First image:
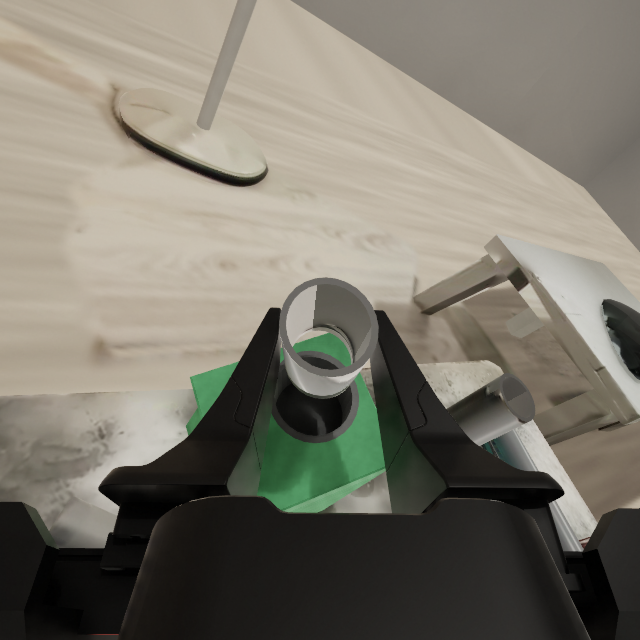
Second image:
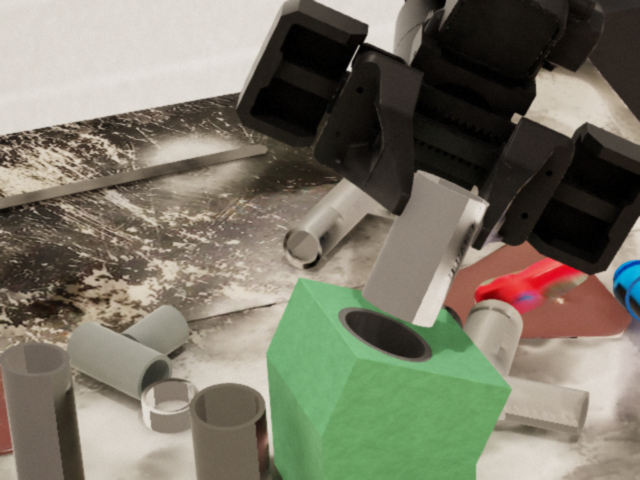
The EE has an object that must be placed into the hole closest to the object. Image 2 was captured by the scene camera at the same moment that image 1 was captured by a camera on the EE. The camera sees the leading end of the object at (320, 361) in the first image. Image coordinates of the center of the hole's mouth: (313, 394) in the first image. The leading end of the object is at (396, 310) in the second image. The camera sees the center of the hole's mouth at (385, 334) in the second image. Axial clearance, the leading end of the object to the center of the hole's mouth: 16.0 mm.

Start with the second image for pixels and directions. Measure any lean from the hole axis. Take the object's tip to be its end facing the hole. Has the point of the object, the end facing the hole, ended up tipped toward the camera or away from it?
Toward the camera
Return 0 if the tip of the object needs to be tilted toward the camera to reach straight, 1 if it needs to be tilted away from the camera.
1
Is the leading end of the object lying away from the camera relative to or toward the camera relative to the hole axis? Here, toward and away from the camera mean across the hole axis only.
Toward
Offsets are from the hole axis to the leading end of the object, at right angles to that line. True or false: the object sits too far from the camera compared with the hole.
False
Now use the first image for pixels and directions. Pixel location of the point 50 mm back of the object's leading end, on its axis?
(327, 331)
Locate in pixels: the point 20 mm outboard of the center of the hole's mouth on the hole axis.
(316, 381)
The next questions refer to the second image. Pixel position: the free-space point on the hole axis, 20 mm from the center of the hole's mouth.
(403, 294)
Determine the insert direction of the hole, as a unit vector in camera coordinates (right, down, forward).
[-0.38, 0.87, 0.32]
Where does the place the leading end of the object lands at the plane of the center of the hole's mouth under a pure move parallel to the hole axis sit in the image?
(382, 342)
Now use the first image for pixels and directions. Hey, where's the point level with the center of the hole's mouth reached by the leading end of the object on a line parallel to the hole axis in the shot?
(317, 373)
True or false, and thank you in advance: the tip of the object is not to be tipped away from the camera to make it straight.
True
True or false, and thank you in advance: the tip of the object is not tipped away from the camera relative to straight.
False
